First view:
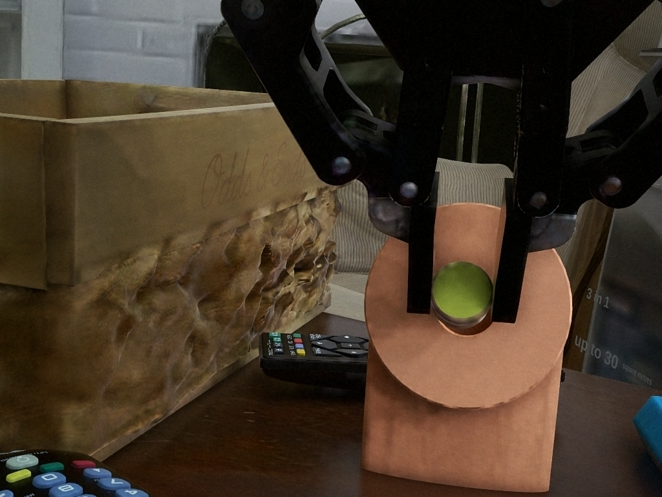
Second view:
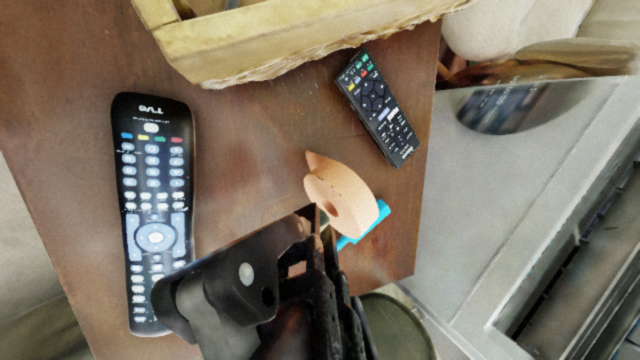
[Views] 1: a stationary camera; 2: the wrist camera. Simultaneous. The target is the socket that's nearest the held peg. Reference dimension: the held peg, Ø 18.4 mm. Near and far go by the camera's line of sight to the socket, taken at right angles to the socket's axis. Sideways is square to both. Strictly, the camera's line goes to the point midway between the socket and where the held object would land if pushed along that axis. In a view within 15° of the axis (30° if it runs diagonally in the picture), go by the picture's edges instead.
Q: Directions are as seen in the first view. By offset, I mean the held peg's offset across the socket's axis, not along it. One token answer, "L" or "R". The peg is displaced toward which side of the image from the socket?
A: L
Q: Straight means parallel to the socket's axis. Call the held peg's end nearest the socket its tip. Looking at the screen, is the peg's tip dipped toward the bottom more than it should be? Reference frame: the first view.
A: Yes
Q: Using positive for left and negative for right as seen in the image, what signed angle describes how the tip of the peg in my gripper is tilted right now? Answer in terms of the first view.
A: 4°
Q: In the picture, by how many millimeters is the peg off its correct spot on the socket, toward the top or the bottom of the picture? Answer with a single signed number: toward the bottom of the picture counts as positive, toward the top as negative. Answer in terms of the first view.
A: -2.0 mm
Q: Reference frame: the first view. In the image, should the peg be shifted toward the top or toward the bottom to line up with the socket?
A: Toward the bottom
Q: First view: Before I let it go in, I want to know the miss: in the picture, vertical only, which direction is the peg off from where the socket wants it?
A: Up
